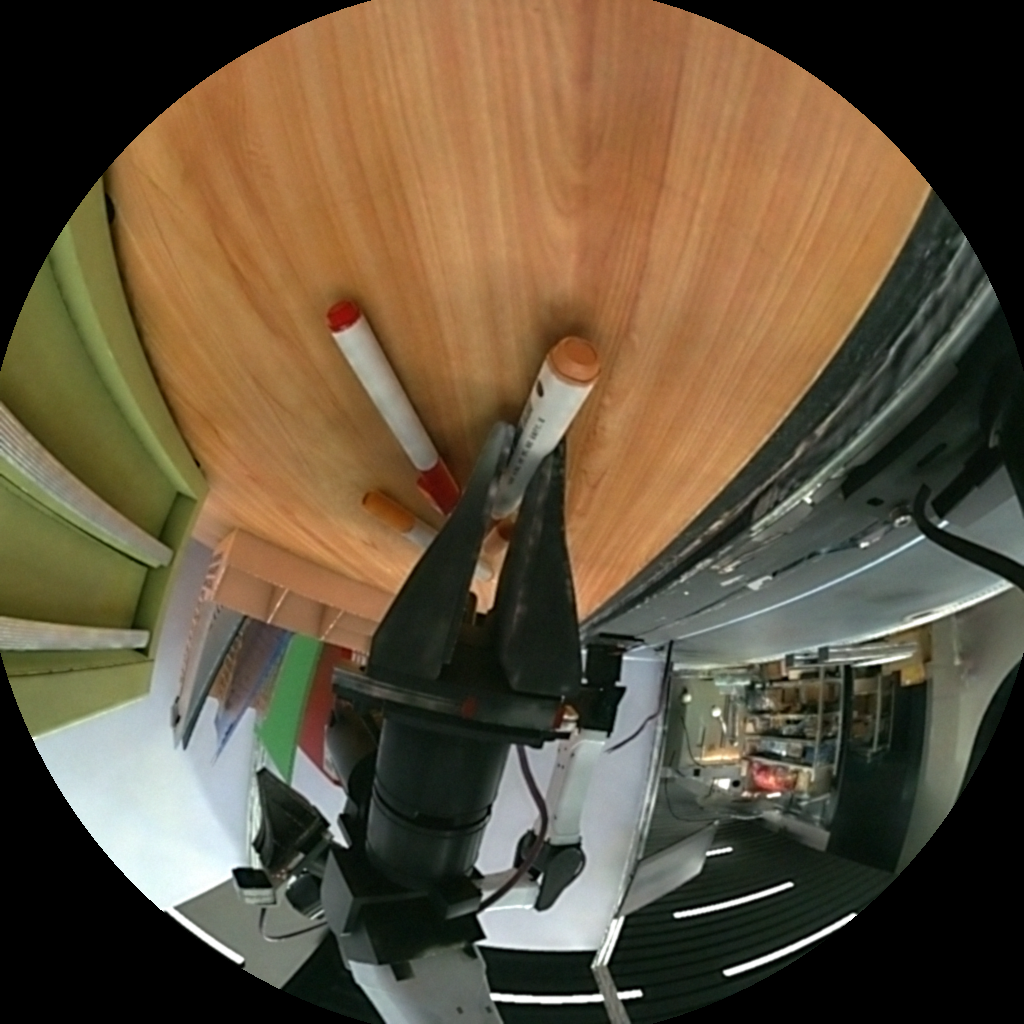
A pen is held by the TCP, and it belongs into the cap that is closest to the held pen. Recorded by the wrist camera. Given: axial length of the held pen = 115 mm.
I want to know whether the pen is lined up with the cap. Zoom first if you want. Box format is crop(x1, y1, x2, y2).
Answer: crop(450, 470, 550, 570)
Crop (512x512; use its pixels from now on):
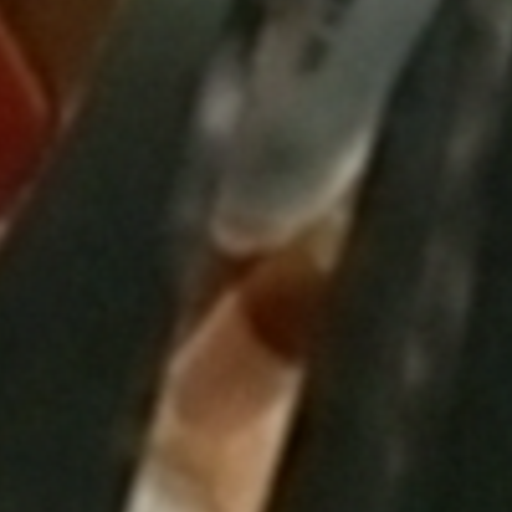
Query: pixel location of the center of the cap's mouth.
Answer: (296, 309)
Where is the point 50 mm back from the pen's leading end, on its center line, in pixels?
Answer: (340, 28)
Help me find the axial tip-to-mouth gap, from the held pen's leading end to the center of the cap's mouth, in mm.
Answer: 8 mm
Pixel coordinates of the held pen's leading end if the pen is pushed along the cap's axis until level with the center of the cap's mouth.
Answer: (204, 276)
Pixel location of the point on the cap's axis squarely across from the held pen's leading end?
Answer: (322, 282)
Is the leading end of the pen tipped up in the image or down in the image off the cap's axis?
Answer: Up
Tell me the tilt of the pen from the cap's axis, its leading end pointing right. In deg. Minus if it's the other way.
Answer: 7
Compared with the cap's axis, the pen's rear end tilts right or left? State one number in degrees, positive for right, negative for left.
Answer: -7
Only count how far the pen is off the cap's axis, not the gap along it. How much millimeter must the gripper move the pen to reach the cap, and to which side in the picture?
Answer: 10 mm to the right
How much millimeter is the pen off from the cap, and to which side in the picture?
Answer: 10 mm to the left
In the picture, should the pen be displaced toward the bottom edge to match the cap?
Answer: Yes
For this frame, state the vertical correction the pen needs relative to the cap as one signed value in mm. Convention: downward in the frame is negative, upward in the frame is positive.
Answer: -2 mm
